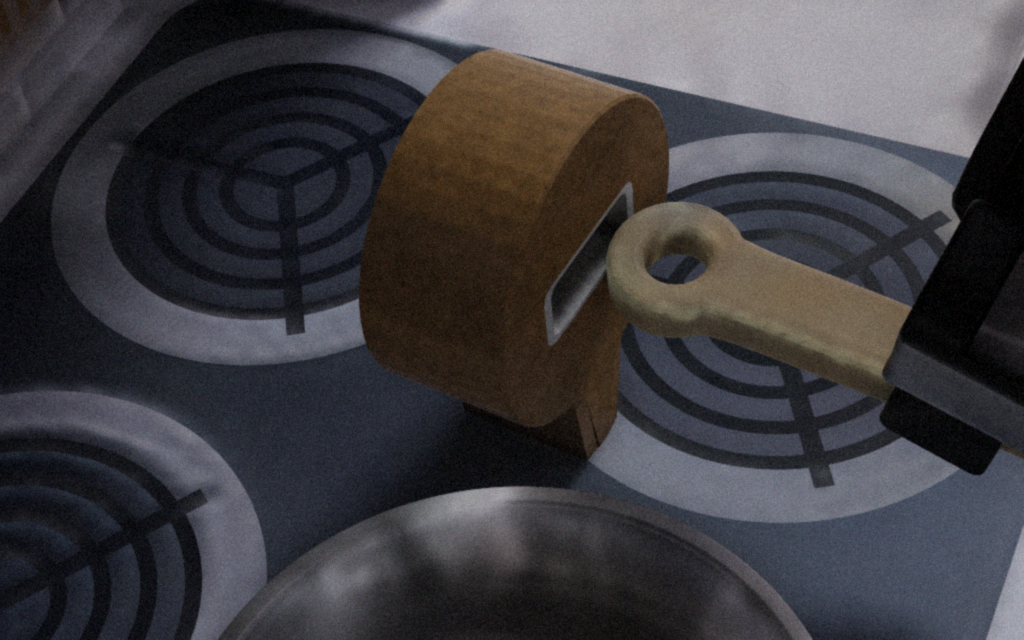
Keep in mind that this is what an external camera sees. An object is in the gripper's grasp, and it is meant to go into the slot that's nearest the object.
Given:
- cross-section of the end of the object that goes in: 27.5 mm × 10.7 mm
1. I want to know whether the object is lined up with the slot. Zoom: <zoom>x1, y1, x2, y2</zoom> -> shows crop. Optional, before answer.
<zoom>370, 70, 910, 610</zoom>
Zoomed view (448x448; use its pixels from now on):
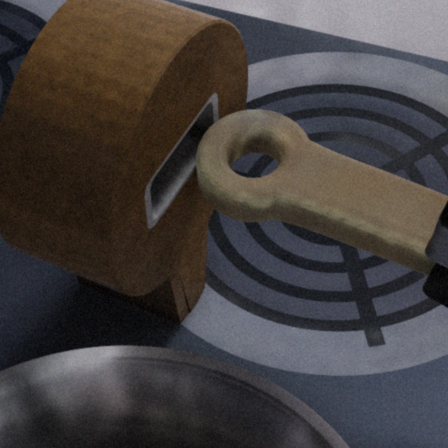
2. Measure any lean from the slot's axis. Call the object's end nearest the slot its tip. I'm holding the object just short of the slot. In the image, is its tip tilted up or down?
Up
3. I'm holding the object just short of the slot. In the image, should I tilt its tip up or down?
Down
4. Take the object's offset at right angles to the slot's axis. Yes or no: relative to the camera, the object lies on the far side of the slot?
Yes
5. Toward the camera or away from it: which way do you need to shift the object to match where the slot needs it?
Toward
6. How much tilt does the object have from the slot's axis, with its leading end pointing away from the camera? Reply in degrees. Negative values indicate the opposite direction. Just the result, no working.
-2.7
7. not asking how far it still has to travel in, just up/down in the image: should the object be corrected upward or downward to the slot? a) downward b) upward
a
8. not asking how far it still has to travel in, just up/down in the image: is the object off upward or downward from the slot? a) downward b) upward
b
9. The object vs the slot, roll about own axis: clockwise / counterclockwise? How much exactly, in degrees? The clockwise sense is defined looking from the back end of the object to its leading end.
7.1° counterclockwise
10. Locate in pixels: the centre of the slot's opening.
(183, 160)
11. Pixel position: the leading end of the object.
(203, 144)
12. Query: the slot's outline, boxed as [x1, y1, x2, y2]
[150, 103, 213, 217]
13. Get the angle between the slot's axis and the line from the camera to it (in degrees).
69.0
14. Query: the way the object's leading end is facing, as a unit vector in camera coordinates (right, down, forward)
[-0.86, -0.37, 0.34]
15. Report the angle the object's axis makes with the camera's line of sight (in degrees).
72.2
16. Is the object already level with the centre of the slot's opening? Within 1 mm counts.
yes
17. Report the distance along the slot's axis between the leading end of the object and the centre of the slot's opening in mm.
1 mm
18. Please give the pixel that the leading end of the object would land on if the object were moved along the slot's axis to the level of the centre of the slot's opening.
(200, 143)
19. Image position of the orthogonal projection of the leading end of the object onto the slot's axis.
(186, 161)
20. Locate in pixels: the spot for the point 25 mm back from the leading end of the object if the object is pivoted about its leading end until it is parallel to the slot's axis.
(297, 177)
